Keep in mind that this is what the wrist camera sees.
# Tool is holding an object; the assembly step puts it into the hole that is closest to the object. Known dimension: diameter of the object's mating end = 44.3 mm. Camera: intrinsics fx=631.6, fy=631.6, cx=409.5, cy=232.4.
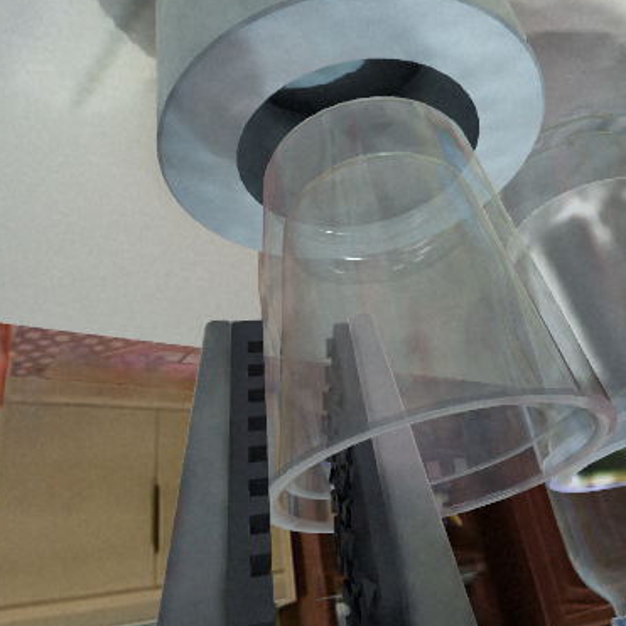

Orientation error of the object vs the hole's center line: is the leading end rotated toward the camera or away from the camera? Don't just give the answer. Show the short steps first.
If it were straight, the object would be seen about 51° from end-on
It's seen about 48° from end-on
Its tail end leans 51 - 48 = 3° toward the camera, so its leading end points away from the camera
Answer: away
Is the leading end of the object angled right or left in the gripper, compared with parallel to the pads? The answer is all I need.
left
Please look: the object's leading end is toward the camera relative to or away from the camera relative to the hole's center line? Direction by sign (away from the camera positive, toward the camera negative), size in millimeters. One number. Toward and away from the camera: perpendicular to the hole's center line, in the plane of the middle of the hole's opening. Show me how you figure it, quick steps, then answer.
Leading end at (368, 173), hole at (362, 155)
Gap along the axis ≈ 3.1 mm
Pushed straight in, it lands at (365, 161)
Its miss has a component of 6.4 px away from the camera
Scale that way ≈ 3.5 px/mm
Offset = 6.4 / 3.5 = 1.8 mm
Answer: 1.8
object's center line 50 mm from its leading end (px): (433, 434)
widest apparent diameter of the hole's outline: 246 px
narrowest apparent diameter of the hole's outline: 163 px
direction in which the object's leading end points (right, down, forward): [-0.22, -0.78, 0.59]
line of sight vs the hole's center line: 49°
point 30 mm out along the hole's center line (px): (395, 295)
